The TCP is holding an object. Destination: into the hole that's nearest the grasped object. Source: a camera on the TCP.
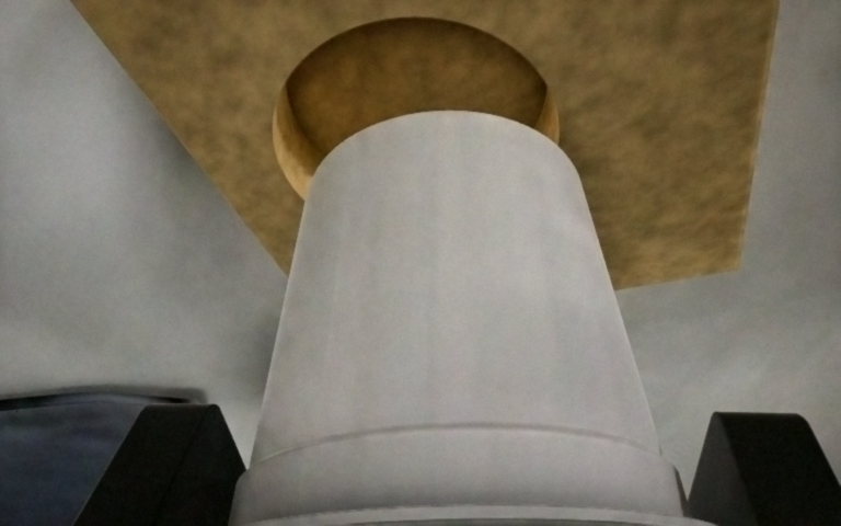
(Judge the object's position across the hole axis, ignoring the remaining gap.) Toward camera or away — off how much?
3 mm toward the camera.
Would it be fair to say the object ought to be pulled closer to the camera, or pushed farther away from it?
pushed
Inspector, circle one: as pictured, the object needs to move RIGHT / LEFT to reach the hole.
Left
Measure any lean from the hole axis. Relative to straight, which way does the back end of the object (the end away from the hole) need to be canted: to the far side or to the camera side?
Camera side
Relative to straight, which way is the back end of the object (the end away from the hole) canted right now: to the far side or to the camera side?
Far side
